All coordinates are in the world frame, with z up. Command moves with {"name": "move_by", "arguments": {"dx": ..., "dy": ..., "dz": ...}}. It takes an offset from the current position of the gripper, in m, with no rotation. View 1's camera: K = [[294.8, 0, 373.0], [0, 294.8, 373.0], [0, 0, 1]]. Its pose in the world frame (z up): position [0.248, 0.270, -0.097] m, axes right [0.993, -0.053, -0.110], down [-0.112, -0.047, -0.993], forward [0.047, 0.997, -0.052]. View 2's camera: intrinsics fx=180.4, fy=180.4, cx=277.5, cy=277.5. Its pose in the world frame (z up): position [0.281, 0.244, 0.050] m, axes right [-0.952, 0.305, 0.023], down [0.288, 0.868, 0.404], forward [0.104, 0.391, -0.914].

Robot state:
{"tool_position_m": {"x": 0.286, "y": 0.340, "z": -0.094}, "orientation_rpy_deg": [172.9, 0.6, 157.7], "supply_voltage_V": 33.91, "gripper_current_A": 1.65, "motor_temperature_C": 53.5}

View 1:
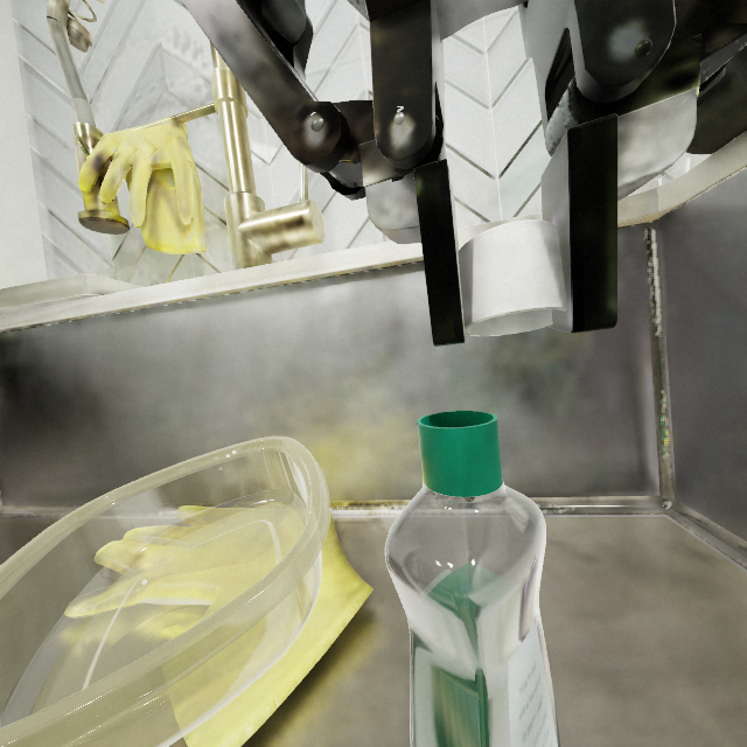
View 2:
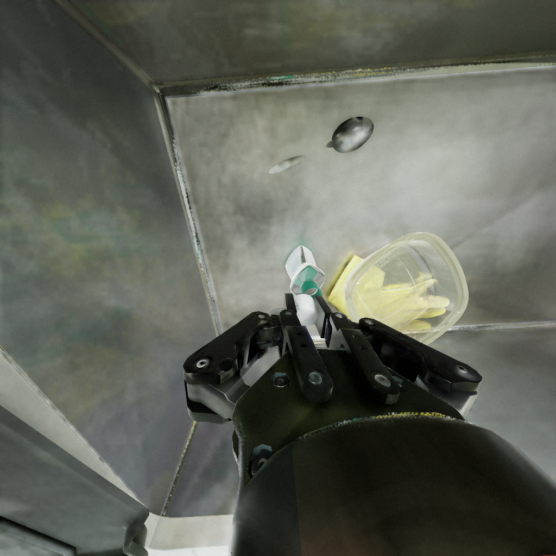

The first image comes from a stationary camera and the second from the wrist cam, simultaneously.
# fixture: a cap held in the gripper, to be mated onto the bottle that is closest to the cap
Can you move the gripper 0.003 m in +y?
{"name": "move_by", "arguments": {"dx": 0.000, "dy": 0.003, "dz": 0.000}}
